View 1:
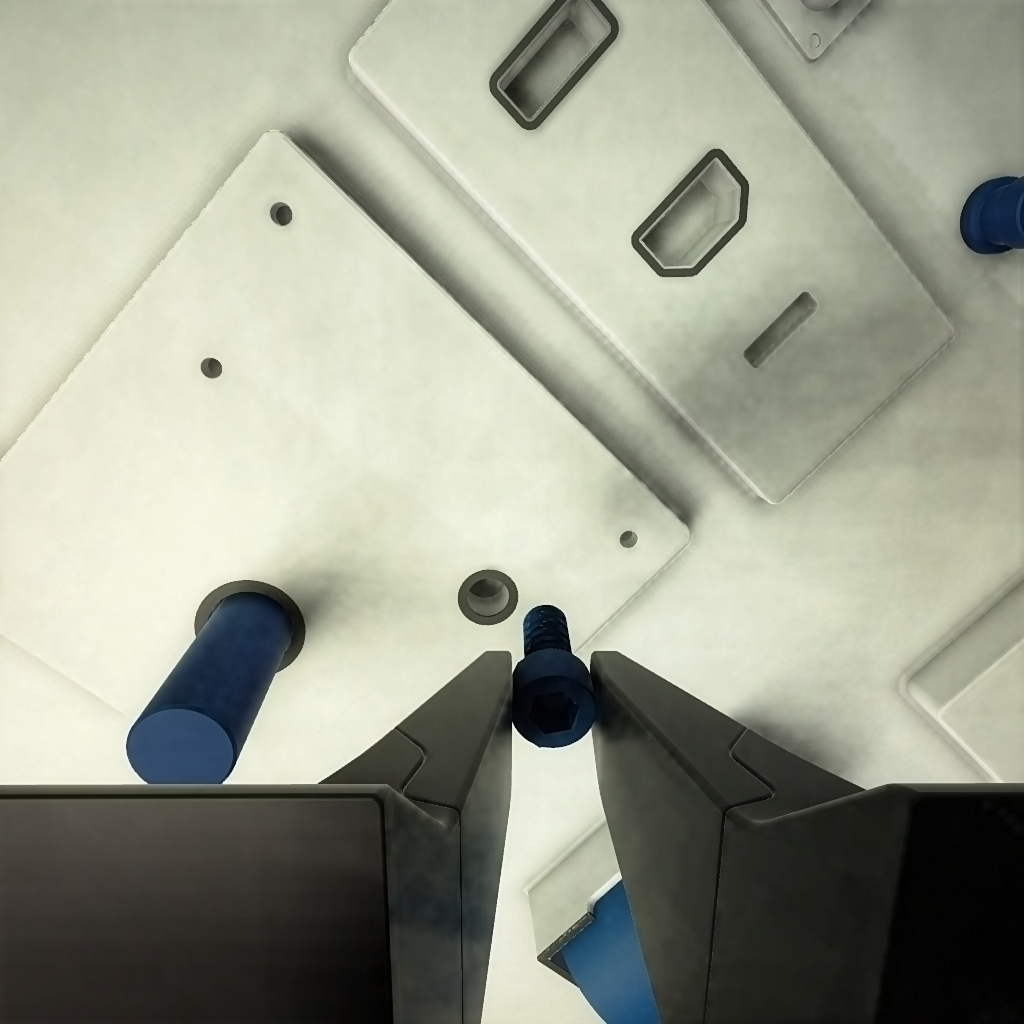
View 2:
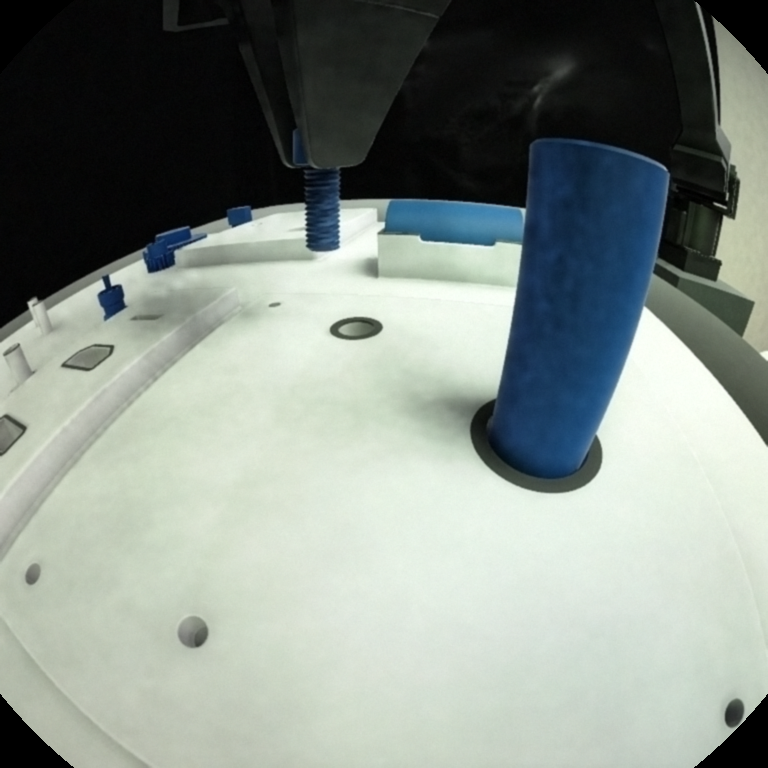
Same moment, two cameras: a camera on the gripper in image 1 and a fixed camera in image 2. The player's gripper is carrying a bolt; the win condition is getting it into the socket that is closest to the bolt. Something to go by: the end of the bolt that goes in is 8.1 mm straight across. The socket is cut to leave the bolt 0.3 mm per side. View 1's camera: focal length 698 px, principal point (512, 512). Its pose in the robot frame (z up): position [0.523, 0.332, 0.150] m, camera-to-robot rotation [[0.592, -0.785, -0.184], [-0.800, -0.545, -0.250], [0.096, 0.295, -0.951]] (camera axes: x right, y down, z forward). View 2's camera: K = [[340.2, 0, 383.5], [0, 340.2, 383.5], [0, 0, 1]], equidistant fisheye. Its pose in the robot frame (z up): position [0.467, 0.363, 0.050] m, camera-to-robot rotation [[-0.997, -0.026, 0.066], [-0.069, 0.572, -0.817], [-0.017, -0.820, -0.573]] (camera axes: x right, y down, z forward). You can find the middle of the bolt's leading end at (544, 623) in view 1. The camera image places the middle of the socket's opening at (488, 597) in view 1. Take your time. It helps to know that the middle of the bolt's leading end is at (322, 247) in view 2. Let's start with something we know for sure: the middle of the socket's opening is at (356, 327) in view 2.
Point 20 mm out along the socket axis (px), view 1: (495, 642)
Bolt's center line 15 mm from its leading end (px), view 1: (549, 665)
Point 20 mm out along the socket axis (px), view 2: (351, 245)
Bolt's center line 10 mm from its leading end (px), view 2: (322, 206)
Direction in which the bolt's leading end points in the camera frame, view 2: [-0.05, 0.78, 0.63]
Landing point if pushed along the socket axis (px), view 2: (329, 317)
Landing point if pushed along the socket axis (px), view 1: (532, 583)
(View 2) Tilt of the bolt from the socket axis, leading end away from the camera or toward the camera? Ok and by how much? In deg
4.6 degrees away
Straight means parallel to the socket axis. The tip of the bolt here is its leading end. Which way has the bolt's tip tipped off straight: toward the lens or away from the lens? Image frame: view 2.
Away from the lens, by 4.6°.
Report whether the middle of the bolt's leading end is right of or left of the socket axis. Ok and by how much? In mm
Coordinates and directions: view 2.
7 mm left
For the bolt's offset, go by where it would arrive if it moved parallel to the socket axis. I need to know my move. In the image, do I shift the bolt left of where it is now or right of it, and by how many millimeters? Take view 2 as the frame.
Right of it, 7 mm
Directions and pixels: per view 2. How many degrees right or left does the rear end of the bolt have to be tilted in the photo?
3.2° left.
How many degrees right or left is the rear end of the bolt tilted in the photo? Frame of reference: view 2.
3.2° right.
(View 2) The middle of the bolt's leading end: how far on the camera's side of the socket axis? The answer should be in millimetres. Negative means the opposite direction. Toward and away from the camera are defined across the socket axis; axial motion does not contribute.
-7
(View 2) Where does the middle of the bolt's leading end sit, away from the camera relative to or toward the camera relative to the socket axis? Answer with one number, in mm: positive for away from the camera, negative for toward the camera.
+7
